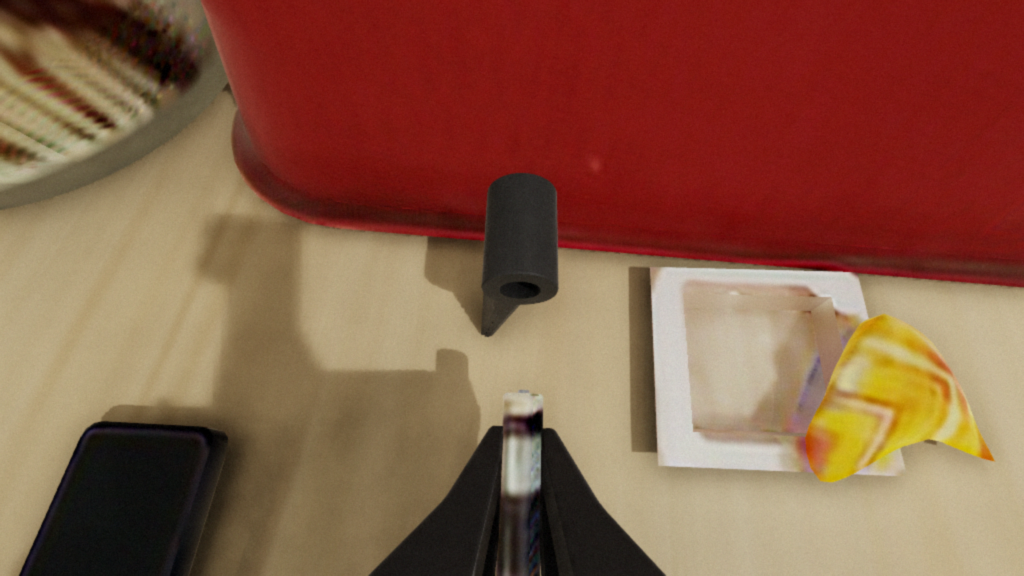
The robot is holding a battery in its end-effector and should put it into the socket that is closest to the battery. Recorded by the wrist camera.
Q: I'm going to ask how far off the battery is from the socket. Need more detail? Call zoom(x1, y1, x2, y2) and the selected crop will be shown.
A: zoom(310, 196, 690, 576)
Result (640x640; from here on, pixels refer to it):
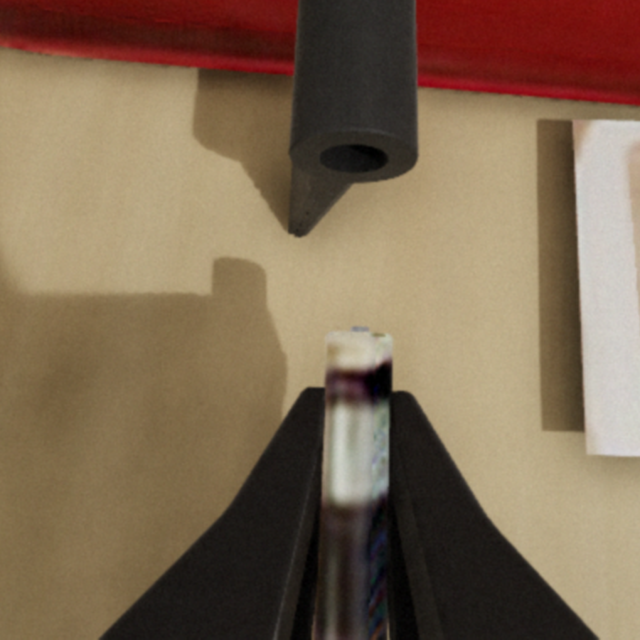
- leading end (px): (359, 326)
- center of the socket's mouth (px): (353, 159)
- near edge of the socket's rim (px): (353, 144)
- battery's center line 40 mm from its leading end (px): (351, 623)
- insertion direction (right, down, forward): [0.03, -0.91, 0.41]
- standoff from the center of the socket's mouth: 28 mm
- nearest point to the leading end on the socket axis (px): (349, 327)
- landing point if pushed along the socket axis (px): (362, 158)
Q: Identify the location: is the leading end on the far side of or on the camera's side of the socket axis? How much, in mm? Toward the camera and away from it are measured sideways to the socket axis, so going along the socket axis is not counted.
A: 0 mm
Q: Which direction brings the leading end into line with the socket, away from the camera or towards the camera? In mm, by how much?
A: 0 mm
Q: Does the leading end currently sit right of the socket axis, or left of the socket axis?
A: right
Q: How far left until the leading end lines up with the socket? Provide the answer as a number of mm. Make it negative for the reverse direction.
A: +2
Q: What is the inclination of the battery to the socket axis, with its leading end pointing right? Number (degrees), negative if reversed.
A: +1
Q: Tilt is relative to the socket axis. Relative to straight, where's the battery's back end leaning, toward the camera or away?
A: It's leaning away from the camera.
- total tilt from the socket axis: 8 degrees
